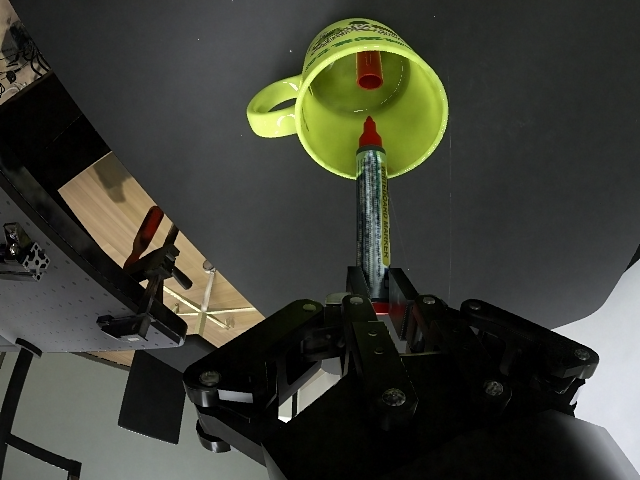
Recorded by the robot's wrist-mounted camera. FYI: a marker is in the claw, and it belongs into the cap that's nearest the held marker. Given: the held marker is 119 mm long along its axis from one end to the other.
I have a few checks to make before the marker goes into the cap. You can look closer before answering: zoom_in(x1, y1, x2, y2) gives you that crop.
zoom_in(270, 40, 400, 170)
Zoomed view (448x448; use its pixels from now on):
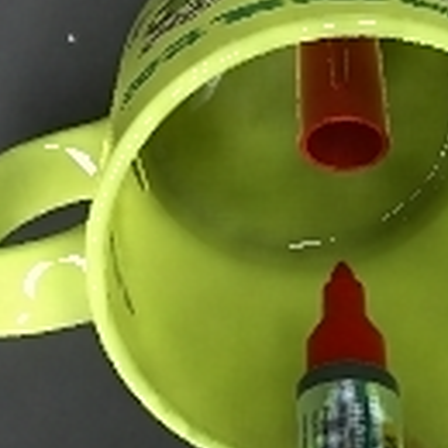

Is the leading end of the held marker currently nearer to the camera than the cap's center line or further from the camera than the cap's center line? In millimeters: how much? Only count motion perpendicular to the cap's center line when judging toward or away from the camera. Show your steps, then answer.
Leading end at (341, 262), cap at (344, 145)
Gap along the axis ≈ 30.0 mm
Pushed straight in, it lands at (335, 137)
Its miss has a component of 7.8 px nearer to the camera
Scale that way ≈ 3.12 px/mm
Offset = 7.8 / 3.12 = 2.5 mm
Final answer: nearer, 2.5 mm

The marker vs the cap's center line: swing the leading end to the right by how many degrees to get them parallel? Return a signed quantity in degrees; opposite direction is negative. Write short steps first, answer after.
Leading end at (341, 262)
30 mm back along its center line: (348, 403)
If it were straight, that would be at (347, 407)
The difference has a component of 1.2 px to the right
At about 5.84 px/mm, that's 1.2 / 5.84 = 0.2 mm
Its tail end leans asin(0.2 / 30) = 0° that way
Final answer: 0

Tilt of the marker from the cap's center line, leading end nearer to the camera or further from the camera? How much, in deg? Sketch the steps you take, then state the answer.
If it were straight, the marker would be seen about 57° from end-on
It's seen about 54° from end-on
Its tail end leans 57 - 54 = 3° nearer to the camera, so its leading end points further from the camera
Final answer: further, 3°

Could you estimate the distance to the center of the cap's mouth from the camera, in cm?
22.8 cm

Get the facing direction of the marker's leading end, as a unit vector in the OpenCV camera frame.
[0.03, -0.97, 0.25]

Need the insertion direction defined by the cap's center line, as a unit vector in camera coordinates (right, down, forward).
[0.03, -0.98, 0.19]
